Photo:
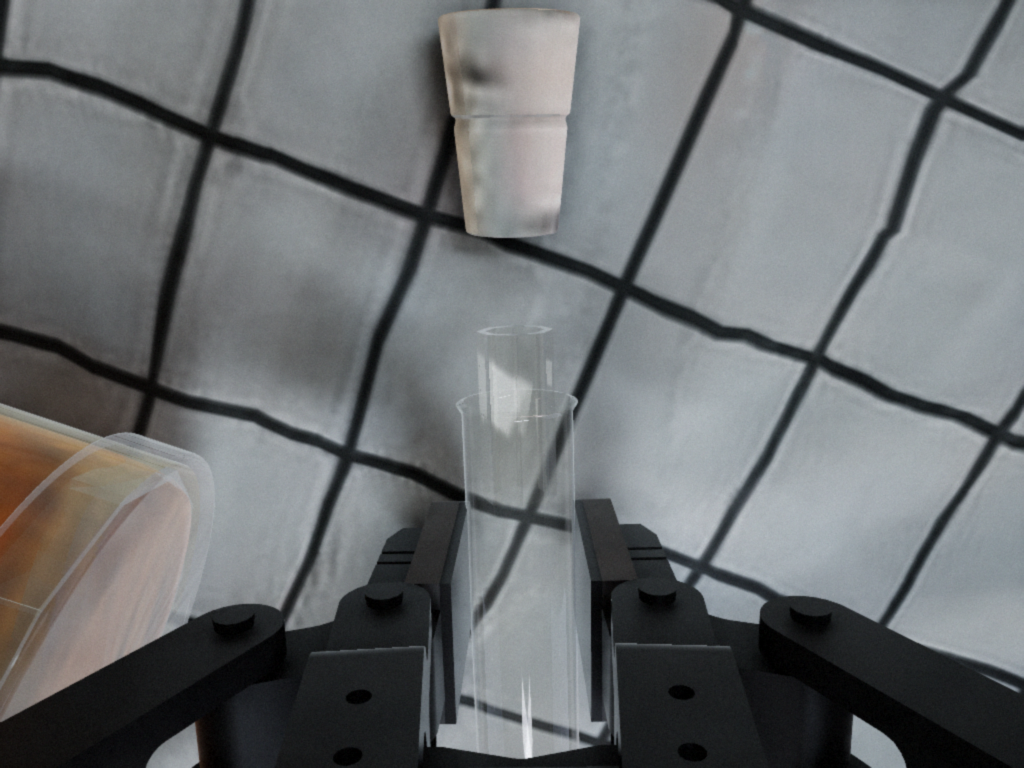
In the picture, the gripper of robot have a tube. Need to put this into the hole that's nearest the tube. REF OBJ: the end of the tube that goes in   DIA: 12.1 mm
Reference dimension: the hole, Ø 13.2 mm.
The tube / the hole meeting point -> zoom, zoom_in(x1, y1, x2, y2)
zoom_in(310, 50, 830, 570)
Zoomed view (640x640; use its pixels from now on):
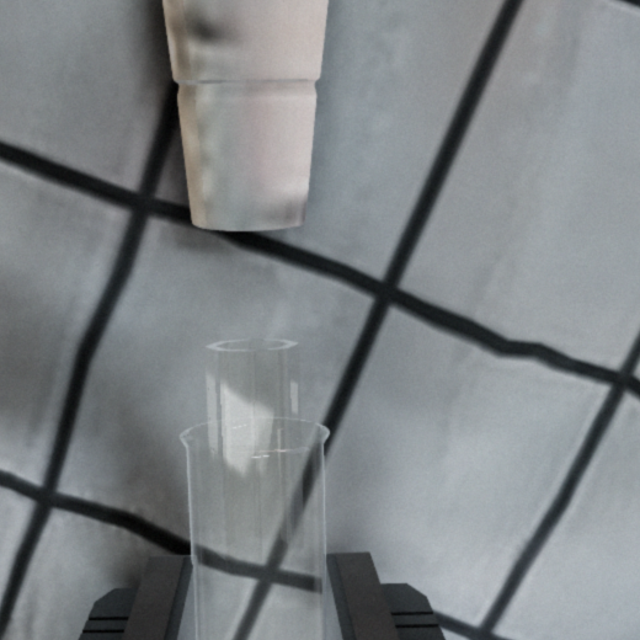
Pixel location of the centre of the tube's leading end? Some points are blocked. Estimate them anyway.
(251, 344)
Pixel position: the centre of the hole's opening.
(248, 223)
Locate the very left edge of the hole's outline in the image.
(197, 224)
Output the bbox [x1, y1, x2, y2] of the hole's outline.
[197, 217, 299, 230]
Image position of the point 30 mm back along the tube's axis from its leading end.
(258, 553)
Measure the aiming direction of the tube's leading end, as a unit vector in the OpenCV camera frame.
[-0.03, -0.98, -0.20]
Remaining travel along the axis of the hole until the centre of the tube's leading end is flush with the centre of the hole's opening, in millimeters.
16.8 mm
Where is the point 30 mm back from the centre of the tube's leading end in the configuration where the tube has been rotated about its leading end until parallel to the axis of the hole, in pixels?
(255, 544)
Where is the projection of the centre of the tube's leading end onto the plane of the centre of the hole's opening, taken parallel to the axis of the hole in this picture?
(250, 221)
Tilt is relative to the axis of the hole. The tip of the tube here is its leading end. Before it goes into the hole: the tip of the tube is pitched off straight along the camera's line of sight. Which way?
Away from the lens
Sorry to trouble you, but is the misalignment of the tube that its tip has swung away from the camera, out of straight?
Yes
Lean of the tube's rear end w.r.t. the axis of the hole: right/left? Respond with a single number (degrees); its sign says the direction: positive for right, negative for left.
1
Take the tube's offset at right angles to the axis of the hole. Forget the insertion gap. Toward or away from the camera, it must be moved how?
Toward the camera
